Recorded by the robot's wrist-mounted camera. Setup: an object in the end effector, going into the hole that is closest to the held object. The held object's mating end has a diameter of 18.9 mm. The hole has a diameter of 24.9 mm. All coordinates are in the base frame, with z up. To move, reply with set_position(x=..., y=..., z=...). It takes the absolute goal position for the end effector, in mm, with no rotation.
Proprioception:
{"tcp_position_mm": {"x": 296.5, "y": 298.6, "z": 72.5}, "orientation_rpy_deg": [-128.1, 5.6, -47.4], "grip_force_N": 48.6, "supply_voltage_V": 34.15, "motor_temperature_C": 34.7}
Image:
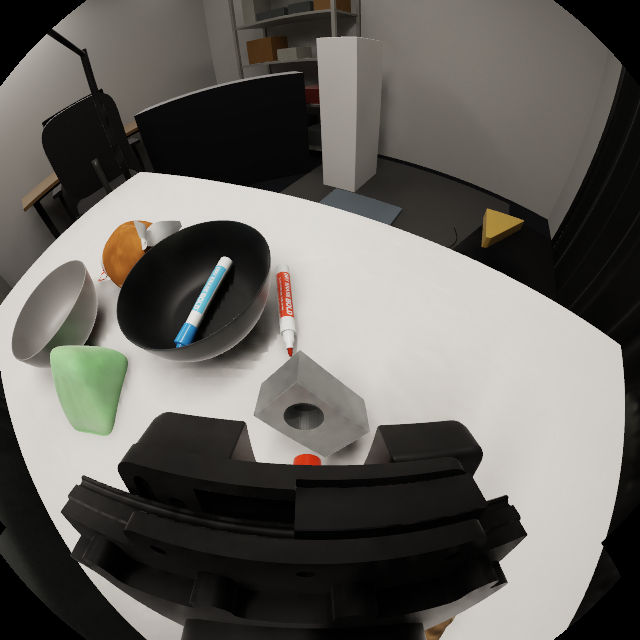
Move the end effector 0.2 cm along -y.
set_position(x=296.5, y=296.6, z=72.5)

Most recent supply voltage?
34.15 V
